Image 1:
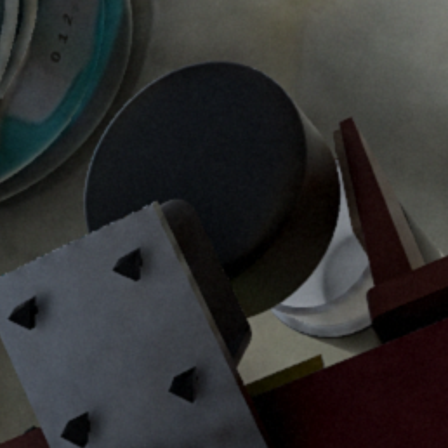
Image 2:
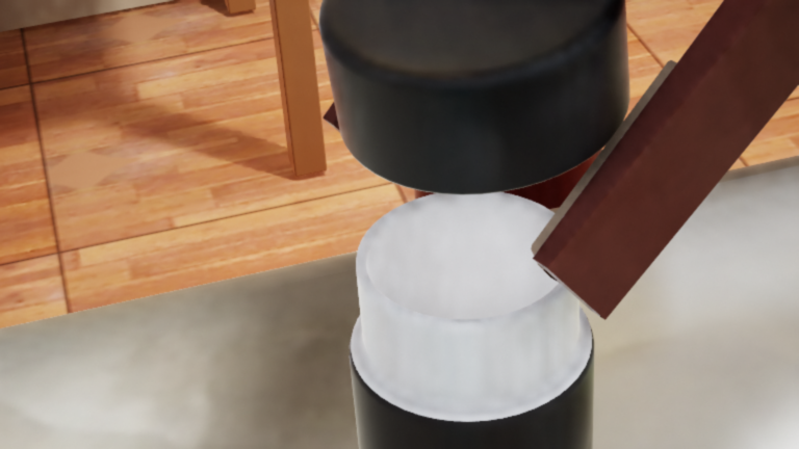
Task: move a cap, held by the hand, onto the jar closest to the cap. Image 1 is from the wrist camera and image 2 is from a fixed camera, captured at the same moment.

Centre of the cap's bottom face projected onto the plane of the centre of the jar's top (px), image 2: (488, 261)
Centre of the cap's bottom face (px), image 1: (234, 206)

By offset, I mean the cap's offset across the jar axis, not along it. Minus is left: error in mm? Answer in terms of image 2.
4 mm

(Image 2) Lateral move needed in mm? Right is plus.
-4 mm
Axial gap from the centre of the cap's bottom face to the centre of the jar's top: 34 mm
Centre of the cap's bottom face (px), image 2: (483, 103)
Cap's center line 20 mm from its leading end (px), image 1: (191, 171)
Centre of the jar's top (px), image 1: (302, 230)
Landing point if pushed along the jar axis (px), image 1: (287, 241)

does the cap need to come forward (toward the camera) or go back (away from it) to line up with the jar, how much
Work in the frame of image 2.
back, 3 mm

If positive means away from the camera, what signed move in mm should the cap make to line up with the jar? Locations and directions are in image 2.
+3 mm
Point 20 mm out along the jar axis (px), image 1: (274, 210)
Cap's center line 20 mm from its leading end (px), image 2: (470, 4)
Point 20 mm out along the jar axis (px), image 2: (463, 163)
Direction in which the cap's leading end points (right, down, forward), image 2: [0.14, 0.76, 0.63]

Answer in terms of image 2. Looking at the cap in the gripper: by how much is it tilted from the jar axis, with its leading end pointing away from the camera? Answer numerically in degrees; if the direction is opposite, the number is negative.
4

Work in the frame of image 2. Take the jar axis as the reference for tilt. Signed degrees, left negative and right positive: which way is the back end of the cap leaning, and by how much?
-4°
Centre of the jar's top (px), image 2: (467, 252)
